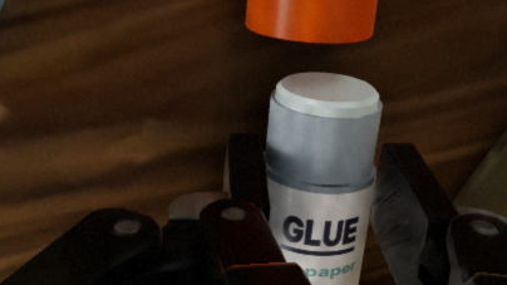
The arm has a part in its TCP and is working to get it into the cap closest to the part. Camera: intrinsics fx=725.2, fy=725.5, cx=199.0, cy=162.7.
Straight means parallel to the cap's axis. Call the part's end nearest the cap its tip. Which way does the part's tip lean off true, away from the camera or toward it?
Toward

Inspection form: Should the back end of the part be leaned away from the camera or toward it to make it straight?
The back end should be leaned 3° toward the camera.

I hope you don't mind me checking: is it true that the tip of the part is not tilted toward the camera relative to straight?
No

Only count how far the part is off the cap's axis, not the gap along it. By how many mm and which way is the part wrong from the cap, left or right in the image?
5.5 mm right
